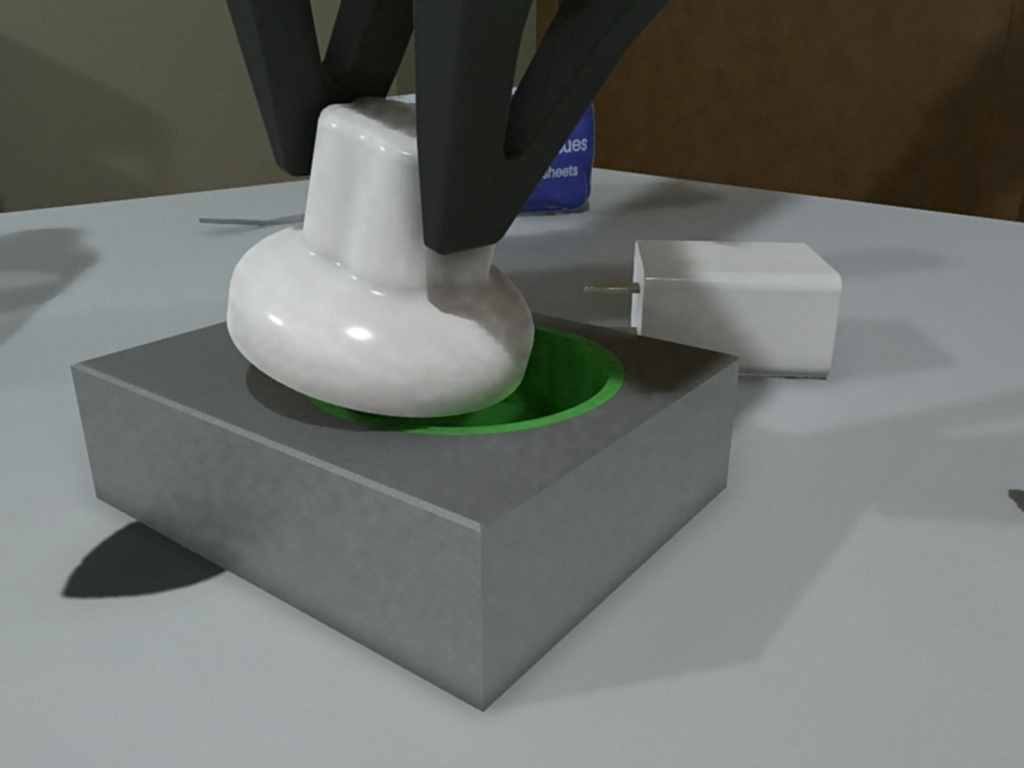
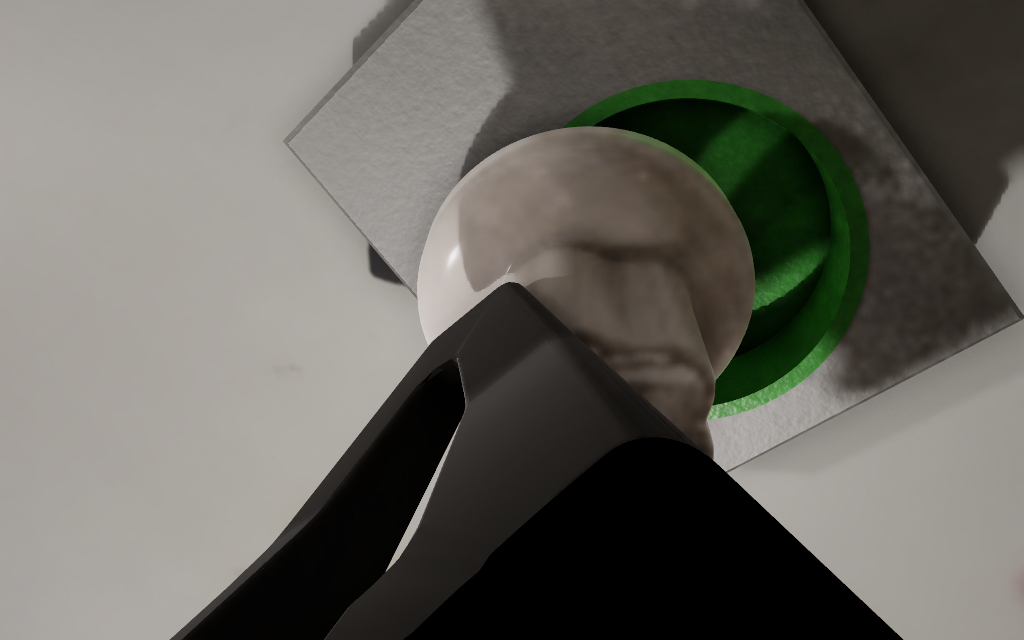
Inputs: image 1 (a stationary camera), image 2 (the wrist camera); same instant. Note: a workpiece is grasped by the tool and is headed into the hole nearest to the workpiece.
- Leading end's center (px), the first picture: (381, 336)
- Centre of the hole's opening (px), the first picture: (463, 367)
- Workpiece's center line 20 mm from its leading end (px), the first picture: (402, 226)
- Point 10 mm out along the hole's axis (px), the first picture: (462, 313)
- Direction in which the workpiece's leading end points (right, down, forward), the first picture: [-0.24, 0.84, 0.48]
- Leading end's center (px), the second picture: (581, 282)
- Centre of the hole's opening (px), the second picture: (675, 265)
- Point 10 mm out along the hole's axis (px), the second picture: (673, 285)
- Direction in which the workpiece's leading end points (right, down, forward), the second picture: [0.03, -0.54, 0.84]
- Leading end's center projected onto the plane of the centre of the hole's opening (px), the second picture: (588, 269)
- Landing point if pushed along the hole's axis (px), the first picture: (383, 376)
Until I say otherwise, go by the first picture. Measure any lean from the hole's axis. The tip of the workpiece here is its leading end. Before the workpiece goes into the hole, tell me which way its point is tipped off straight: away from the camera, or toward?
Away
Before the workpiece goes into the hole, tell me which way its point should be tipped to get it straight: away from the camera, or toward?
Toward
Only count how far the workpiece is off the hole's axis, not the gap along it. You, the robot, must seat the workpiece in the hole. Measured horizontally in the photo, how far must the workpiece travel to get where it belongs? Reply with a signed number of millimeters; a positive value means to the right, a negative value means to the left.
+13.9 mm
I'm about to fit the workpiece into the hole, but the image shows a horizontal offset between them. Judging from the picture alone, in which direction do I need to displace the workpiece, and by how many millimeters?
Right, 13.9 mm.
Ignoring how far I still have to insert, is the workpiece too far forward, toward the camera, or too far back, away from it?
It's too far forward.
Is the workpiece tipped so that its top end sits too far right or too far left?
right
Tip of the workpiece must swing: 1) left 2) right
2
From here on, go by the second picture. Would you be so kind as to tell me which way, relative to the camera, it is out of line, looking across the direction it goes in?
Away from the camera
